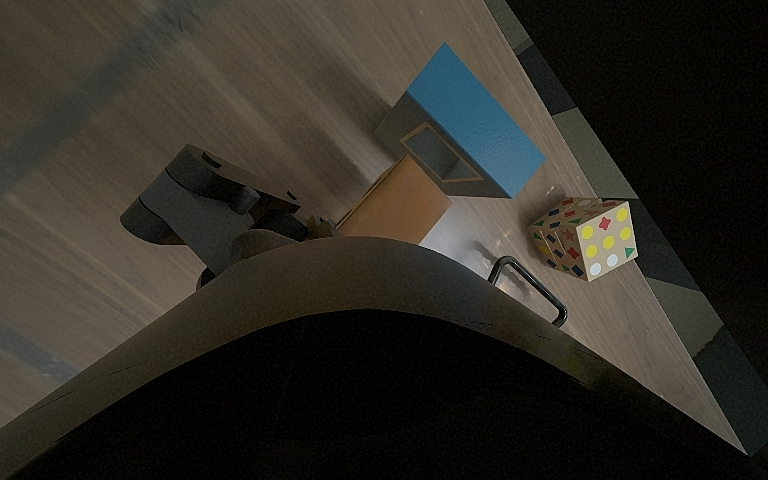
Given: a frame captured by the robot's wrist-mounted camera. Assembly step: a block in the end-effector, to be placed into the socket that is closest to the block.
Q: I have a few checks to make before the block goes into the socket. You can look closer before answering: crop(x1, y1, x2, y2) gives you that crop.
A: crop(340, 80, 520, 260)
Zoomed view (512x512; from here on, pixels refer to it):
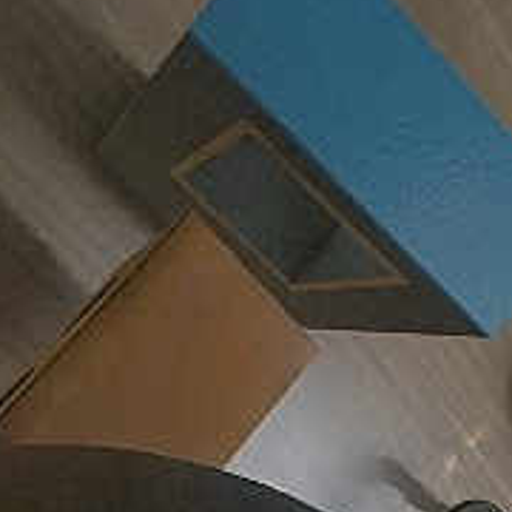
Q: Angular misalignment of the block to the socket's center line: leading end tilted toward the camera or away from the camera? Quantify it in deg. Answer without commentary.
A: Away, 13°
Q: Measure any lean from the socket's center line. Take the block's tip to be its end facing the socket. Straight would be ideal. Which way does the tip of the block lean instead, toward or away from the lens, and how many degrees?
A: Away from the lens, 13°
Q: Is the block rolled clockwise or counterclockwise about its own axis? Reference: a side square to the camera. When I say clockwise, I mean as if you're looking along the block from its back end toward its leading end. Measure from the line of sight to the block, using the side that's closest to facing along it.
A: Clockwise
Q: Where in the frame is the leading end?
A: (210, 302)
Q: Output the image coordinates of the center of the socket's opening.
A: (274, 221)
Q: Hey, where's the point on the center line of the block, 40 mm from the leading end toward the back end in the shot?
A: (100, 427)
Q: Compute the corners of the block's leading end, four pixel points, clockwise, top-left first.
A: (119, 264), (192, 206), (324, 348), (224, 372)
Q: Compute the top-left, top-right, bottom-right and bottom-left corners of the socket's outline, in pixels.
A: (179, 177), (248, 131), (392, 275), (292, 284)
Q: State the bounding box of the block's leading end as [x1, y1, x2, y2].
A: [119, 206, 324, 372]
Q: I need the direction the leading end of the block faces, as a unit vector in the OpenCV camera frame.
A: [0.64, -0.74, 0.20]
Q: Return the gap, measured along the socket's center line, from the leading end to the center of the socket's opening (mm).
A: 24.1 mm
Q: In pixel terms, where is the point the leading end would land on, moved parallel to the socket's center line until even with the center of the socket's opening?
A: (275, 221)
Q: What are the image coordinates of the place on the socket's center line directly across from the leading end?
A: (209, 301)
